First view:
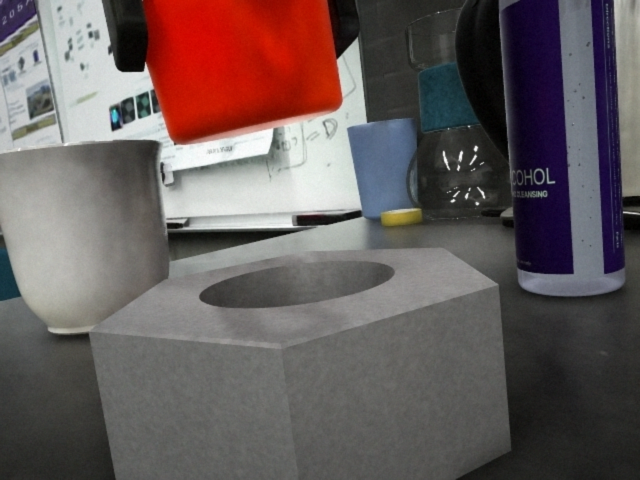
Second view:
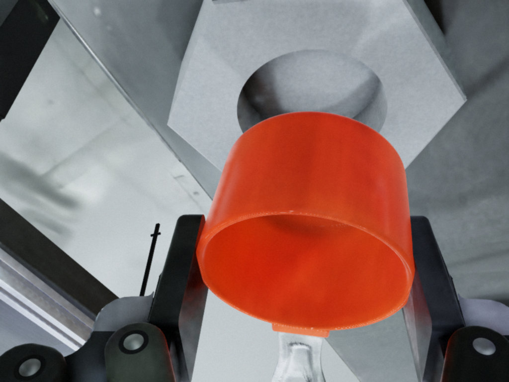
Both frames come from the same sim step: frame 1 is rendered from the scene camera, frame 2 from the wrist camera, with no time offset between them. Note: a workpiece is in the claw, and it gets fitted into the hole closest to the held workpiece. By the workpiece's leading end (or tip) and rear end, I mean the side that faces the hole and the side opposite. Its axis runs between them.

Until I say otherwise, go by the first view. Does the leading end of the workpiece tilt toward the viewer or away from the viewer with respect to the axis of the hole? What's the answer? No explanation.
Away
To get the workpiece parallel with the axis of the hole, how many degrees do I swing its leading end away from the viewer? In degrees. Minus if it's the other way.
-3
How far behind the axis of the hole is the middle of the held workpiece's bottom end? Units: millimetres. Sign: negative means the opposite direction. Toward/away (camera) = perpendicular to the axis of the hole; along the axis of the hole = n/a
12.9
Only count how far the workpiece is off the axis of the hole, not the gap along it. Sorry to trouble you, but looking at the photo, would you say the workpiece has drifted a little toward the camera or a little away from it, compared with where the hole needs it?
away
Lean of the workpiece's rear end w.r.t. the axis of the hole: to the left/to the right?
Left
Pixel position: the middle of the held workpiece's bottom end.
(259, 128)
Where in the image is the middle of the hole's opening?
(297, 280)
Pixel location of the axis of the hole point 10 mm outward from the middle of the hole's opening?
(293, 245)
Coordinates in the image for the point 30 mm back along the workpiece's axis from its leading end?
(234, 21)
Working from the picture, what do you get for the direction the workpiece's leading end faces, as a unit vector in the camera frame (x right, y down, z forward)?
[0.21, 0.96, 0.19]
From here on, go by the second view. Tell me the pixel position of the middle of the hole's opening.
(311, 113)
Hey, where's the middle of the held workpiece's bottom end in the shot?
(314, 174)
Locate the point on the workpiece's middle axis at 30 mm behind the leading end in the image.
(303, 261)
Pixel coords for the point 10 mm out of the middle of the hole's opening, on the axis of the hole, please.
(312, 132)
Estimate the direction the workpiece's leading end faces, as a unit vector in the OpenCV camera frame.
[0.16, -0.75, 0.64]
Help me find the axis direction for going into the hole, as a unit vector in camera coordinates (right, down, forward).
[0.05, -0.74, 0.67]
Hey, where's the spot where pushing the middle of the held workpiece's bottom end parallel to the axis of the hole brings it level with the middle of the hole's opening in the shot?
(310, 82)
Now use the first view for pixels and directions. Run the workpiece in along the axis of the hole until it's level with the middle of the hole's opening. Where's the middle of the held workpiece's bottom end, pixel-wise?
(278, 274)
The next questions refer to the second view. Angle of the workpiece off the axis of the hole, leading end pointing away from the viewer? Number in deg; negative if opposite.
-1
